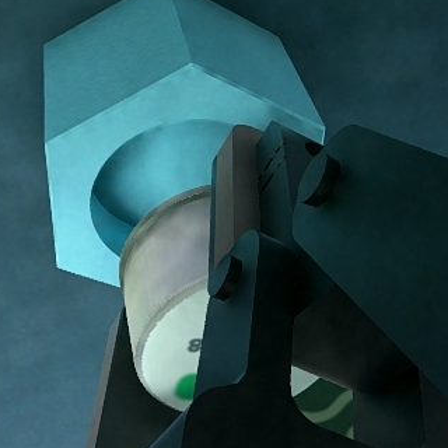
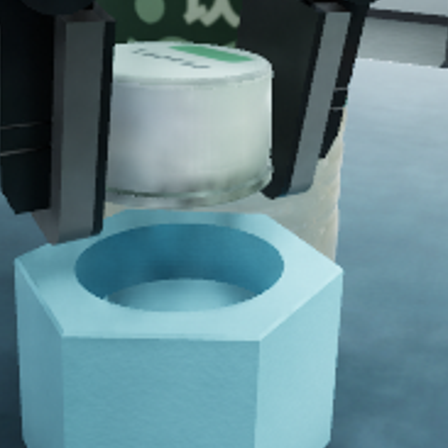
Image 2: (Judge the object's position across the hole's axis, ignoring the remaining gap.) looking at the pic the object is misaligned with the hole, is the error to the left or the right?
to the left
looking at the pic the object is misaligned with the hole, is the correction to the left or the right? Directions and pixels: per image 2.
to the right
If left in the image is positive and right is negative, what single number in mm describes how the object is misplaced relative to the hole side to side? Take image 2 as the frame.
+2 mm
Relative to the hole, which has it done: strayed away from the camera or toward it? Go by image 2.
away
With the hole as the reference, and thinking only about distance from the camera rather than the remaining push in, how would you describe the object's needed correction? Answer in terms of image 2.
Closer to the camera
